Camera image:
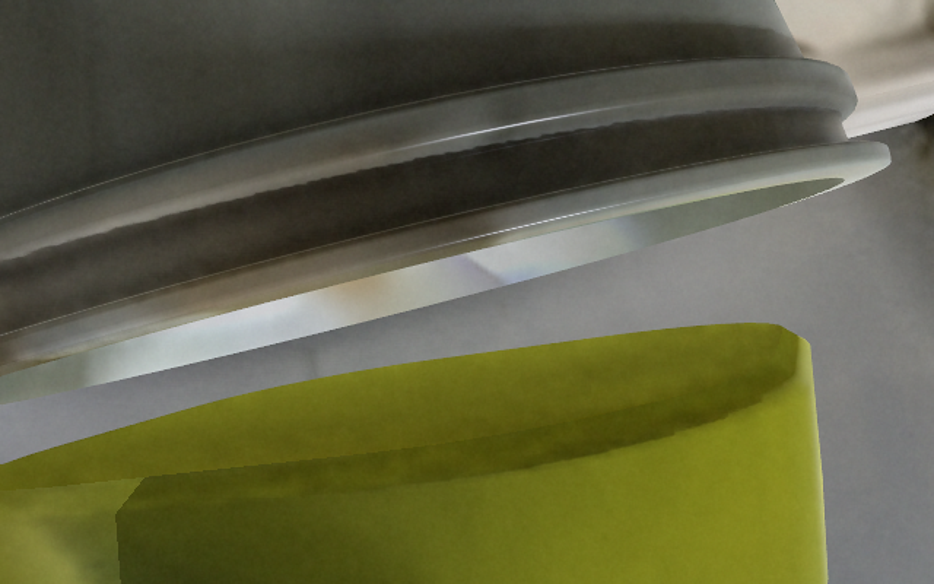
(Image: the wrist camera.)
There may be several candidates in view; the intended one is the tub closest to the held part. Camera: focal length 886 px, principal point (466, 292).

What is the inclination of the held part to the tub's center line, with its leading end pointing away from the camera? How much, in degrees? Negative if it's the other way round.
-2
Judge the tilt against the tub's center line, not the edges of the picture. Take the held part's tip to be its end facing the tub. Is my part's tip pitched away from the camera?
No.
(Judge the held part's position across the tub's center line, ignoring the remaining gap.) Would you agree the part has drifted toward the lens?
Yes
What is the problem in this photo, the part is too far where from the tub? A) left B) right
A
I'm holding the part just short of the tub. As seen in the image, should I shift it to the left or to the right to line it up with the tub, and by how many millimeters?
To the right, 0.9 mm
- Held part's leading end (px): (405, 388)
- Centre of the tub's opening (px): (388, 298)
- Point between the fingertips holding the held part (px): (452, 414)
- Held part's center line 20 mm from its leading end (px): (434, 562)
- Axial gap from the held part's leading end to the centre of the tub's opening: 11.3 mm
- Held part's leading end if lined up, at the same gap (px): (409, 378)
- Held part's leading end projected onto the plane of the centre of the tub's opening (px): (379, 292)
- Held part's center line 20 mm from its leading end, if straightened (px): (450, 560)
